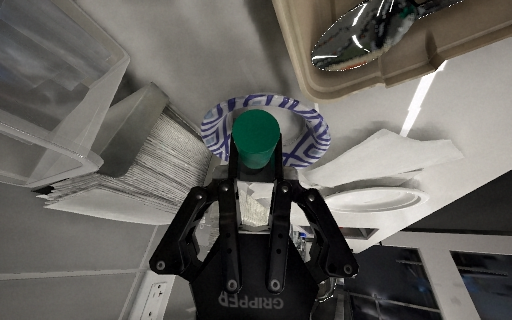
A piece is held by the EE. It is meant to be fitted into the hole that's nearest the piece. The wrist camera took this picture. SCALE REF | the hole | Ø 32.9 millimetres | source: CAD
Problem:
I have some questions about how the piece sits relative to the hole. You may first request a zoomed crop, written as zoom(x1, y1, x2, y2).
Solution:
zoom(210, 100, 310, 200)
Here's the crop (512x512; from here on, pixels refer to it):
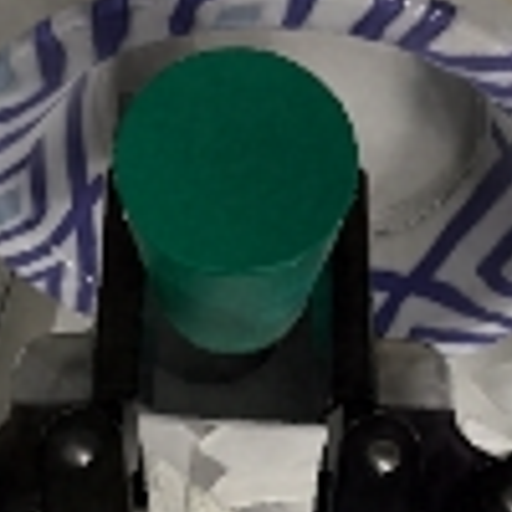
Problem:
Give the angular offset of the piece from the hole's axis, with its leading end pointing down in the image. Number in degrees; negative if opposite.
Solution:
0
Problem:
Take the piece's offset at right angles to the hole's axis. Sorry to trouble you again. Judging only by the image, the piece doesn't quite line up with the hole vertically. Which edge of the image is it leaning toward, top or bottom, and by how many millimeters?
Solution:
Top, 2 mm
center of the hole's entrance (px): (210, 312)
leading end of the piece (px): (231, 278)
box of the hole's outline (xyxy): [136, 241, 284, 385]
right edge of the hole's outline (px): (285, 312)
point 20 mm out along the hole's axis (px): (211, 290)
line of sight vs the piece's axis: 15°
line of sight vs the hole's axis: 12°
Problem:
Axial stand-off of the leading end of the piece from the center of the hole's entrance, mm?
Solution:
Unclear from nearly end-on: about 10 to 28 mm. A look from the side would settle it.
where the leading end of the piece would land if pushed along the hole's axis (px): (228, 304)
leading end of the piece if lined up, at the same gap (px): (211, 287)
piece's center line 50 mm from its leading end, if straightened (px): (245, 181)
